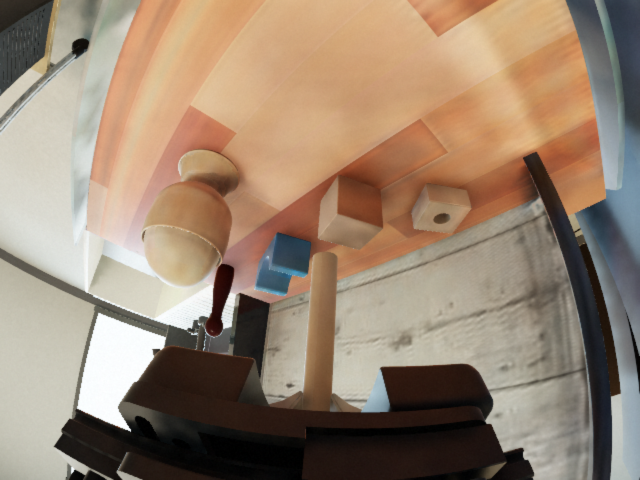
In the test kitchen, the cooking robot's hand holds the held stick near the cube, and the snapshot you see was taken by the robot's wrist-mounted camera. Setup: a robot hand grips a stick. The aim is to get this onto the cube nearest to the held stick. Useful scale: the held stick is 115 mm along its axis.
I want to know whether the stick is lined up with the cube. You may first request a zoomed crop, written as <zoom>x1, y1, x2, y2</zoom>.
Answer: <zoom>240, 180, 400, 340</zoom>
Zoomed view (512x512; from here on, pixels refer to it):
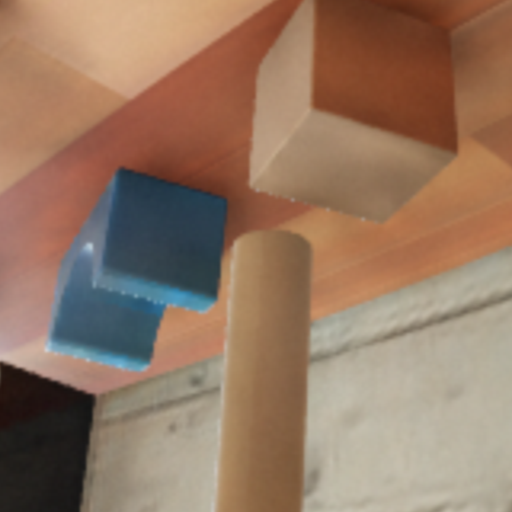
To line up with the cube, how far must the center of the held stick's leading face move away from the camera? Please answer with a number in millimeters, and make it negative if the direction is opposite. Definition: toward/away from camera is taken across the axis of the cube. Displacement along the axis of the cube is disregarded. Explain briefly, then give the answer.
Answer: Leading end at (273, 246), cube at (350, 172)
Gap along the axis ≈ 6.7 mm
Pushed straight on, it lands at (275, 216)
Its miss has a component of 47.0 px away from the camera
Scale that way ≈ 2.79 px/mm
Offset = 47.0 / 2.79 = 16.8 mm
Answer: -16.8
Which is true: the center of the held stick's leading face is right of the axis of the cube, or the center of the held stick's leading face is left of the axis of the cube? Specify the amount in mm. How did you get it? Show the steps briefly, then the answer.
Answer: Leading end at (273, 246), cube at (350, 172)
Gap along the axis ≈ 6.7 mm
Pushed straight on, it lands at (275, 216)
Its miss has a component of 73.8 px left
Scale that way ≈ 5.3 px/mm
Offset = 73.8 / 5.3 = 13.9 mm
Answer: 13.9 mm left
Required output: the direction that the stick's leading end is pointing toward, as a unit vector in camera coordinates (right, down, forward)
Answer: [0.05, -0.86, 0.50]
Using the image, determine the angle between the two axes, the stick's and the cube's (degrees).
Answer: 2
